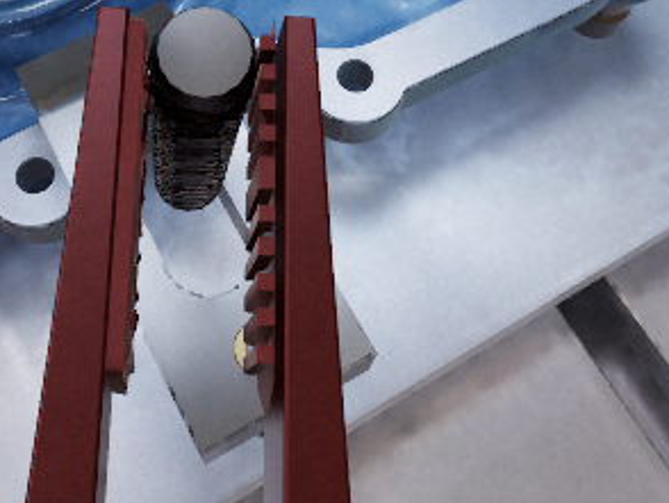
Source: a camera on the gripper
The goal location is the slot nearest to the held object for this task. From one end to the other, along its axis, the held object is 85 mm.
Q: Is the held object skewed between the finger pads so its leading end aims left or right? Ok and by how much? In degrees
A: 0°
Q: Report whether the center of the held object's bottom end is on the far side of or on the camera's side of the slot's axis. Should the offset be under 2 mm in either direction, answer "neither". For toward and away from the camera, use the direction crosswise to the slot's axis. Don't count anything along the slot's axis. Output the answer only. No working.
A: neither
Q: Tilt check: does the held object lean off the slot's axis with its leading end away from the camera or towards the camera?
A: Away
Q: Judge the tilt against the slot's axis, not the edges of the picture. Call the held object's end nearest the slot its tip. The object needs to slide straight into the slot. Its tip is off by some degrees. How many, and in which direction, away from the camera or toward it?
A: 10 degrees, away from the camera.
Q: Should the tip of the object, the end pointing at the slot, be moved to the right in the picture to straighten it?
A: Yes
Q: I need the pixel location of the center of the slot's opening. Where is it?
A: x=178, y=191
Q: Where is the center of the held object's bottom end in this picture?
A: x=188, y=176
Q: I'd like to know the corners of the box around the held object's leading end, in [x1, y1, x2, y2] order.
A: [154, 142, 223, 210]
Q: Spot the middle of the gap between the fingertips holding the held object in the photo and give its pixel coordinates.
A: x=203, y=49
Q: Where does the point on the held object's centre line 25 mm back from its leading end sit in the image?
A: x=192, y=150
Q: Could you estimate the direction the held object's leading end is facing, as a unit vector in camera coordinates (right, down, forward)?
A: [-0.08, 0.33, 0.94]
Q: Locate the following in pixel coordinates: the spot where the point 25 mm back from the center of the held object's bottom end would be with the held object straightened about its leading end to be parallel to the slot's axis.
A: x=180, y=129
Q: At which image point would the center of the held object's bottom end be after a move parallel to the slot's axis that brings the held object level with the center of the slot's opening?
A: x=190, y=183
